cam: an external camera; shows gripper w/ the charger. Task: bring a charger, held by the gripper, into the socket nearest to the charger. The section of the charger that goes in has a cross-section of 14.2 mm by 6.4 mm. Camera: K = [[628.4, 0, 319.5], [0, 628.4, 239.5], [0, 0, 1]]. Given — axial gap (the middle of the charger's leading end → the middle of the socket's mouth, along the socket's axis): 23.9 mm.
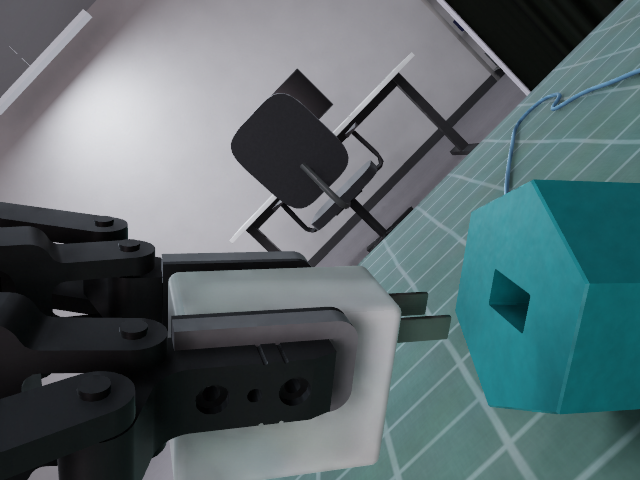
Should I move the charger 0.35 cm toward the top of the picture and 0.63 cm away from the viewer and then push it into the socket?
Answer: Not yet. Tilt the charger's tail end 2° toward the top of the picture and 3° away from the viewer, pivoting on its leading end. Twist it 3° anticlockwise, as seen from its tail end. Then make that move, and slide it straight in.
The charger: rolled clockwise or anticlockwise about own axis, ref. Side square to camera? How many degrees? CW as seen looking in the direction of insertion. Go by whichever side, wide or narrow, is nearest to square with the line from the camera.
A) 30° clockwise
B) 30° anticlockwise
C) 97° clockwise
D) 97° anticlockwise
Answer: A
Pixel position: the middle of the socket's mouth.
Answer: [508, 300]
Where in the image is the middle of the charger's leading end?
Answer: [437, 314]
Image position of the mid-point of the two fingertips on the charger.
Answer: [297, 325]
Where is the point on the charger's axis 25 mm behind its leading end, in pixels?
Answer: [343, 320]
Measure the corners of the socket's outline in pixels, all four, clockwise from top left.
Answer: [495, 268], [530, 295], [522, 334], [488, 304]
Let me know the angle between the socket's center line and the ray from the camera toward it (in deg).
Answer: 60°
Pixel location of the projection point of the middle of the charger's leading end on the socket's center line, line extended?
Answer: [426, 301]
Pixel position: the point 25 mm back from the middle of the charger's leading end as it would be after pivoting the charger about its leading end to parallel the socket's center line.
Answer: [342, 316]
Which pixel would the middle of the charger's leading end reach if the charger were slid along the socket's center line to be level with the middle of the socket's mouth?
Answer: [521, 312]
